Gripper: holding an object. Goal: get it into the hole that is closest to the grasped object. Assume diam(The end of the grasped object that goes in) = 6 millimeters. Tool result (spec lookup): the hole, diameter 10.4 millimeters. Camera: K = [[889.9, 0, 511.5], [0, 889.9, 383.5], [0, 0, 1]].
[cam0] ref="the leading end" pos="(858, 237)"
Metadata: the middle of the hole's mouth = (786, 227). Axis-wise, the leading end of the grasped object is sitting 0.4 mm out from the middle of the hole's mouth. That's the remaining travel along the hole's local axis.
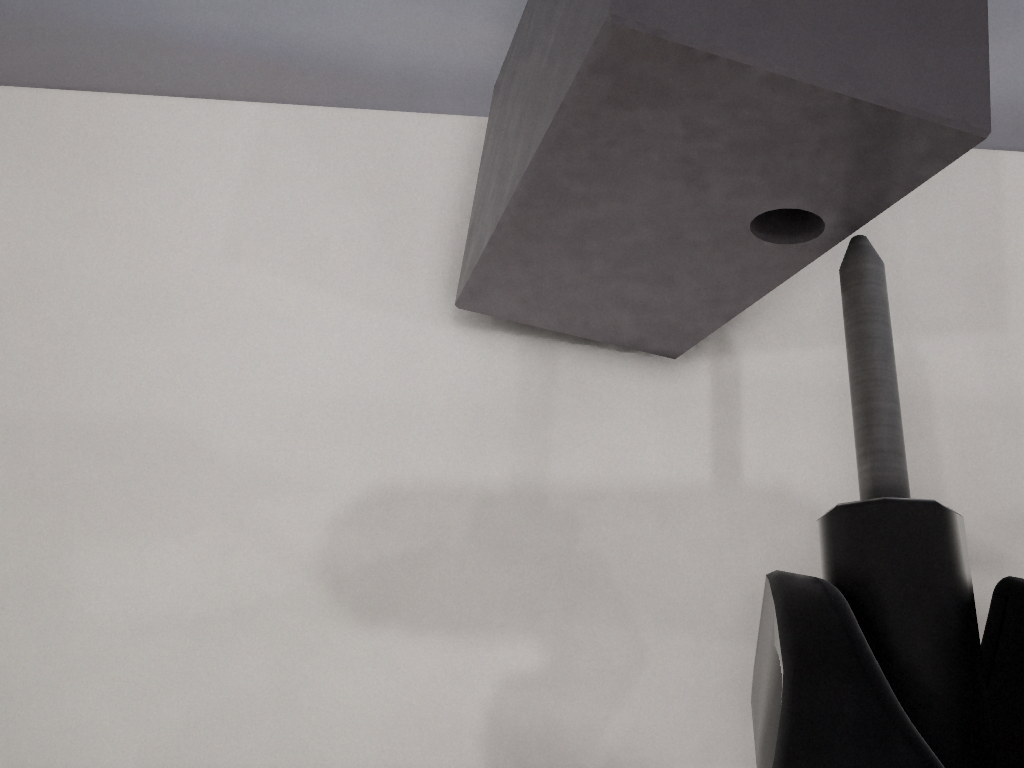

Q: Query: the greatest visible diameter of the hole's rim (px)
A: 75

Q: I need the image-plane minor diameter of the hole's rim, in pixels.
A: 36

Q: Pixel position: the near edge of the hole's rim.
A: (786, 208)

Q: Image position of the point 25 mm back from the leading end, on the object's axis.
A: (875, 400)

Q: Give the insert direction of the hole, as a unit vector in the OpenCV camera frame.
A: [0.14, -0.94, 0.31]

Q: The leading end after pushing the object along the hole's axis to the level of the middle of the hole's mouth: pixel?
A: (858, 234)

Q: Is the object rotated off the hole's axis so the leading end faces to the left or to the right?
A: Left

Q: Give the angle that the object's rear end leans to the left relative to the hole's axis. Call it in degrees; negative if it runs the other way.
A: -5.9

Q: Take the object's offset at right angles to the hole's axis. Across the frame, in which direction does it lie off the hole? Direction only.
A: right

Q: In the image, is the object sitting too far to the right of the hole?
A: Yes

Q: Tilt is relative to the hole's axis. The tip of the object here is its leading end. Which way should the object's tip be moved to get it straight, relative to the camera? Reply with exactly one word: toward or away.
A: toward

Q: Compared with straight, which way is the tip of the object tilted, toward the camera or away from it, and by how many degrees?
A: Away from the camera, 1.5°

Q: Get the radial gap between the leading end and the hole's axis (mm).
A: 10.1
